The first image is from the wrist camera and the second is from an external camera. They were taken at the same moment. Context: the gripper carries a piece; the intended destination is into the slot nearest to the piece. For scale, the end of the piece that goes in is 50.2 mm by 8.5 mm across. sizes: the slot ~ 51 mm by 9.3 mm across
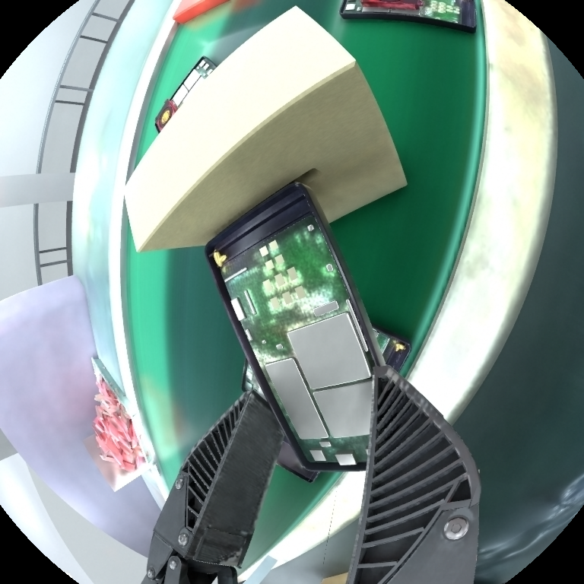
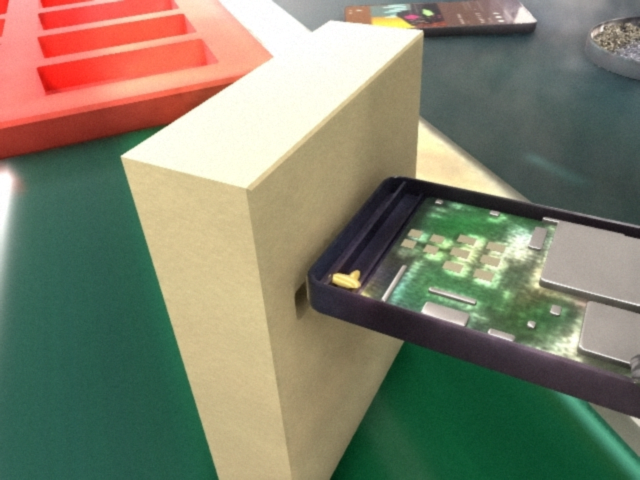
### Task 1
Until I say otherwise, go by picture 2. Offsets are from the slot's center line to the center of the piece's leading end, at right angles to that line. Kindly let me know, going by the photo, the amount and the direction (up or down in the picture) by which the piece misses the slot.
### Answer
Up, 3.2 mm

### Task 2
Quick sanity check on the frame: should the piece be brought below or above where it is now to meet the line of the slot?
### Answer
Below

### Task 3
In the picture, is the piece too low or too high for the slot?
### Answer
It's too high in the picture.

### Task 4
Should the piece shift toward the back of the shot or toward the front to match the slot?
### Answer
Toward the back

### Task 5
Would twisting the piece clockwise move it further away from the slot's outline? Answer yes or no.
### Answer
Yes

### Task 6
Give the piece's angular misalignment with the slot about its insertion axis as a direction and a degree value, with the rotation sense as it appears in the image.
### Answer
clockwise 2 deg
